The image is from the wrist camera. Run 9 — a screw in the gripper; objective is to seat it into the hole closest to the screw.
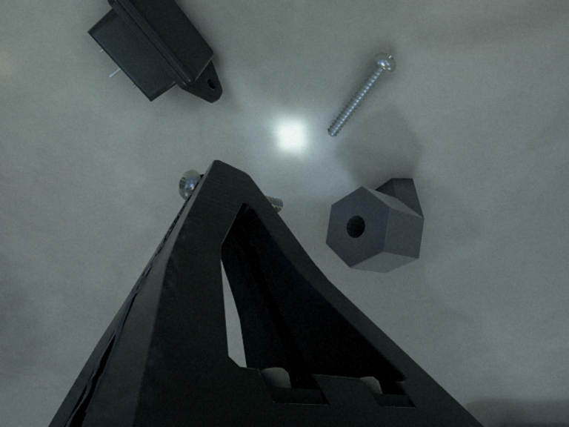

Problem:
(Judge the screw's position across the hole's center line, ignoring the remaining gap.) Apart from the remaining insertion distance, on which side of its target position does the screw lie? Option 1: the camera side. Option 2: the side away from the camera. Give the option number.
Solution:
2

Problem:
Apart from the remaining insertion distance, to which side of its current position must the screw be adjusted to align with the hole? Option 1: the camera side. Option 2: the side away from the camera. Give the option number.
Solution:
1
